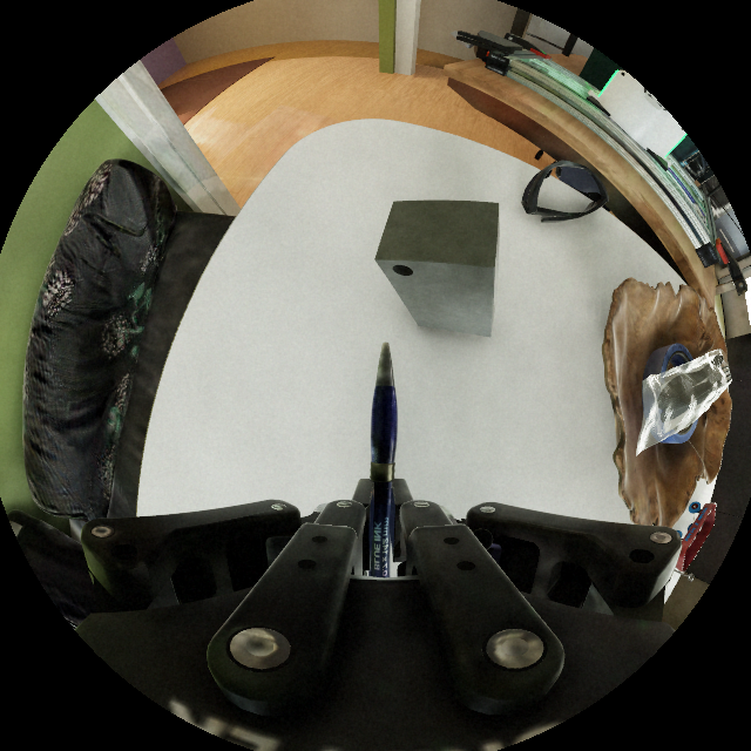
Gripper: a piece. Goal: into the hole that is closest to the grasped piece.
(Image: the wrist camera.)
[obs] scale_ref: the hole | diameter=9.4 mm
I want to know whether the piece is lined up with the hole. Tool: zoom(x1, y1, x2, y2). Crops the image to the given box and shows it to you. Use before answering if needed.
zoom(300, 250, 500, 450)
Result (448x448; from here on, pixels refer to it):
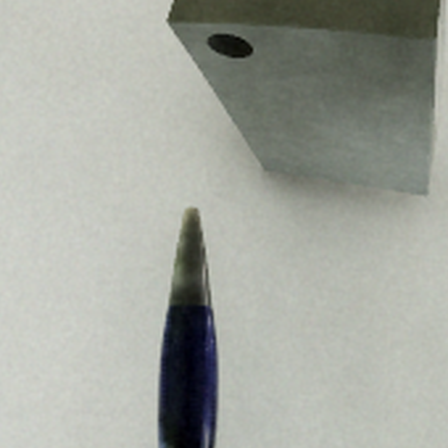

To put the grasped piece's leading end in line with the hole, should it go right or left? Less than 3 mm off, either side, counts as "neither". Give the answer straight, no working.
neither

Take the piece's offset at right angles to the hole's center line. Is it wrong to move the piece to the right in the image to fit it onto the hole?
Yes

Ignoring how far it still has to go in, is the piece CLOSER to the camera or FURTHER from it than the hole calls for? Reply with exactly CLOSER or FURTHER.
FURTHER

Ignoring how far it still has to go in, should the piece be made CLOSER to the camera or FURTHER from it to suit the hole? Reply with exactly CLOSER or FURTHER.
CLOSER

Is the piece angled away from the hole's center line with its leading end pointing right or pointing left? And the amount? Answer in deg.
left, 13°

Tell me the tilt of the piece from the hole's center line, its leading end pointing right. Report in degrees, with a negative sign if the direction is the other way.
-13

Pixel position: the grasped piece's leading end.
(191, 208)

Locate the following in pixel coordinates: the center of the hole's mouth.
(229, 46)

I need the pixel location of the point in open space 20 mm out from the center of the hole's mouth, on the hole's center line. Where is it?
(206, 135)

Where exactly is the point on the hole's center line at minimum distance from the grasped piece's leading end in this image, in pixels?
(189, 199)

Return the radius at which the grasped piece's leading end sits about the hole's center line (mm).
6.0 mm

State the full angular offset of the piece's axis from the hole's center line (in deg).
13°
